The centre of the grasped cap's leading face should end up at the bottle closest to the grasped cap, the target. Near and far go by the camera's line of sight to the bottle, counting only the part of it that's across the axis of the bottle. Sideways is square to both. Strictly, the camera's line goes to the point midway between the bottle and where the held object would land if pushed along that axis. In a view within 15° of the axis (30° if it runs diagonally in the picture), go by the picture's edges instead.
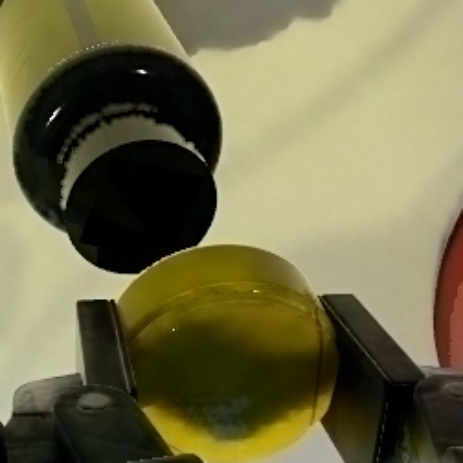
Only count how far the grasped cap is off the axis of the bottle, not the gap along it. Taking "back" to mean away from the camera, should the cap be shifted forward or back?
forward

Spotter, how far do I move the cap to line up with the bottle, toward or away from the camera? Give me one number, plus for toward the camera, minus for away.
+9.6 mm

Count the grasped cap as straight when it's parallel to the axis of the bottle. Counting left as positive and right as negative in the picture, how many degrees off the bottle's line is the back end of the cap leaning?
4°

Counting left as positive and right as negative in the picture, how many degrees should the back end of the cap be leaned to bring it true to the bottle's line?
-4°

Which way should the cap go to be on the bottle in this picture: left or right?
left

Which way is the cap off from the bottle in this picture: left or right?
right
